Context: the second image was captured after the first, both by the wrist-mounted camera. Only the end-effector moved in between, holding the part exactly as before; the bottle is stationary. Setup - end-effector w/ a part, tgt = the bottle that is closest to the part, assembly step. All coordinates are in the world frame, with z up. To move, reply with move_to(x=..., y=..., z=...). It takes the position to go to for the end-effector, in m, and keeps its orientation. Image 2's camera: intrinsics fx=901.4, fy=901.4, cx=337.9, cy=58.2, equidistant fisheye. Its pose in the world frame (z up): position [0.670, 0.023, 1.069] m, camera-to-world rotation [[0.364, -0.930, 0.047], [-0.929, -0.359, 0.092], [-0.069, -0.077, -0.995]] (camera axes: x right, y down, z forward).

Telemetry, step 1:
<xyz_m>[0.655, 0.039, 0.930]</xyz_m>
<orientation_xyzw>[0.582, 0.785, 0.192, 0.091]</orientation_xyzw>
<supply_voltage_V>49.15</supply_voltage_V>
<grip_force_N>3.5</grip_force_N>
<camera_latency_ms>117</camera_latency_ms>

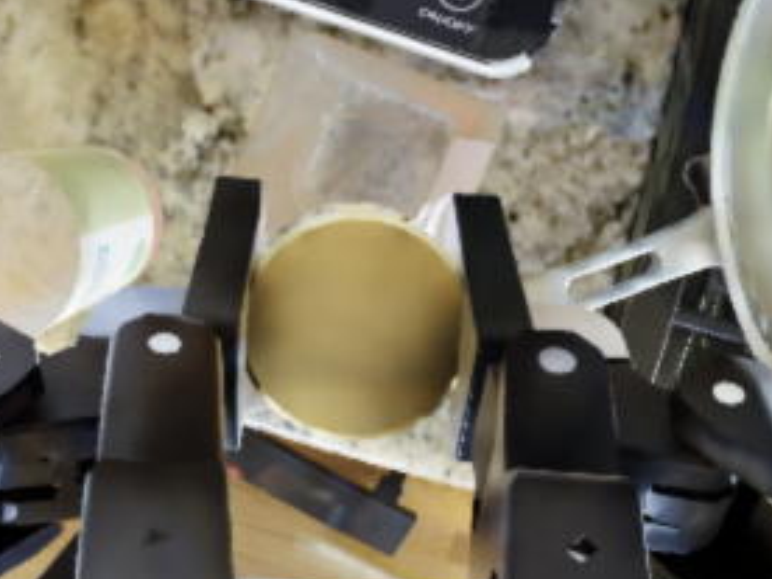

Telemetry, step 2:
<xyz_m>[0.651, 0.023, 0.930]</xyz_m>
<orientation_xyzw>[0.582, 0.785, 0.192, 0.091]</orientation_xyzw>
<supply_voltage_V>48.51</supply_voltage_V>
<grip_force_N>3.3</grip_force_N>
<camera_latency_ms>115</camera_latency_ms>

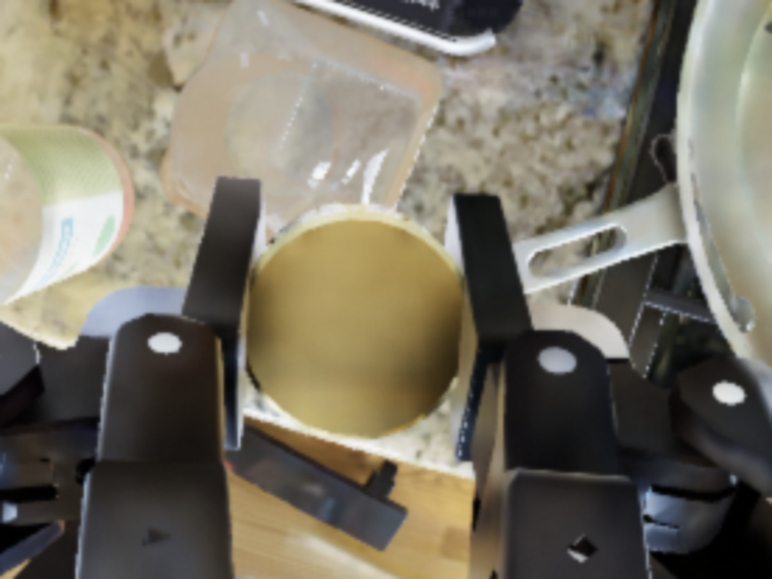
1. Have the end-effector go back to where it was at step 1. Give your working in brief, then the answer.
Now at [0.651, 0.023, 0.930]
Move by [0.004, 0.016, 0.000]
x: 0.651 + 0.004 = 0.655
y: 0.023 + 0.016 = 0.039
z: 0.930 + 0.000 = 0.930
Answer: move_to(x=0.655, y=0.039, z=0.930)
